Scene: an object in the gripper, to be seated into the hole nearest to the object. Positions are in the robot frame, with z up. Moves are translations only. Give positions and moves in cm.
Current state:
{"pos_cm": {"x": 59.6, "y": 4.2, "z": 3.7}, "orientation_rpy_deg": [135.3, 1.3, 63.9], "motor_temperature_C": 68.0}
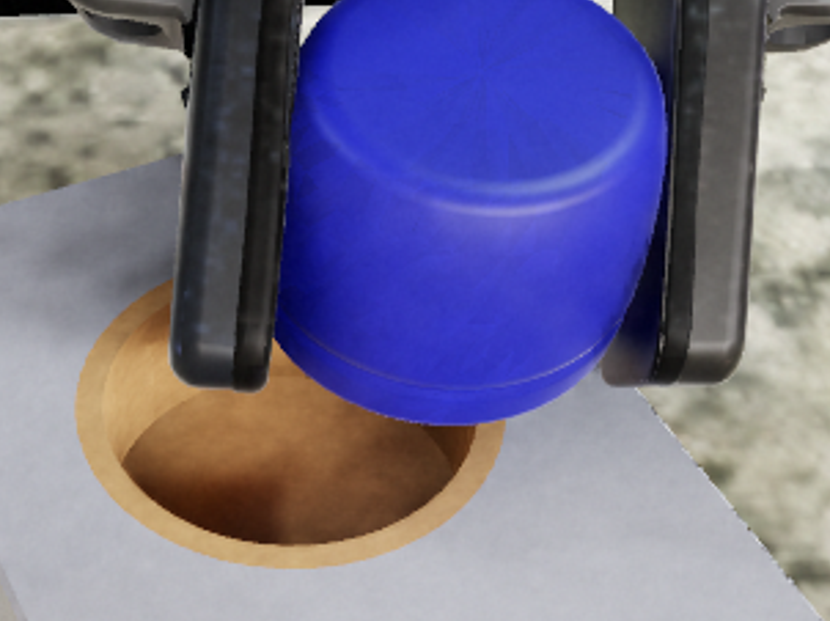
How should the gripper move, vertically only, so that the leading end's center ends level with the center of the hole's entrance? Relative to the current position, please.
{"x": 0.0, "y": 0.0, "z": -1.0}
